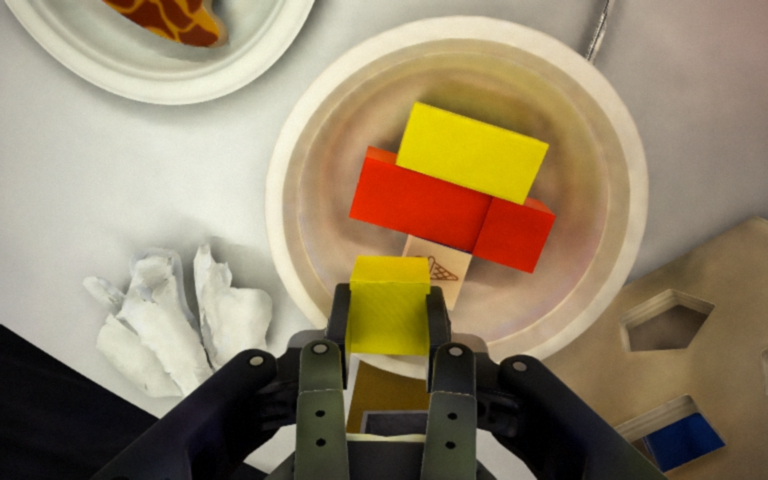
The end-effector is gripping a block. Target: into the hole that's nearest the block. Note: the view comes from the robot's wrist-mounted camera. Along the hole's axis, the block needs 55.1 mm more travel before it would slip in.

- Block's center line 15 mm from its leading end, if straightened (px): (387, 304)
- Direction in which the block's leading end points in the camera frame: [-0.02, 0.96, 0.29]
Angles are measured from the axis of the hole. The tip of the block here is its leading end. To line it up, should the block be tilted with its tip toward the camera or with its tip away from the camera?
Tilt it 3° with its tip away from the camera.
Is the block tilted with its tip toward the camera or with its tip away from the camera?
It's tilted 3° with its tip toward the camera.
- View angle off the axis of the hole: 49°
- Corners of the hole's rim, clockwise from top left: (367, 413), (433, 413), (434, 463), (359, 463)
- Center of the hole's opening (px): (398, 436)
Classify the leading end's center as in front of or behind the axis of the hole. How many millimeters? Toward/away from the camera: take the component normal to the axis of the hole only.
In front, 4 mm
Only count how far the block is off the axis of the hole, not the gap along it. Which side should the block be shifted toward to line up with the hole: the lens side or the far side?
the far side
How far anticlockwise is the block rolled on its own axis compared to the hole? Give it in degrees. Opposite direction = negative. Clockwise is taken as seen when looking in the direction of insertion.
2
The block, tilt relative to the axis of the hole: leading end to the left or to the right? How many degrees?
Left, 5°
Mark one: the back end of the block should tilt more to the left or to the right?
left
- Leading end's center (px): (389, 336)
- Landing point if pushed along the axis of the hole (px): (398, 443)
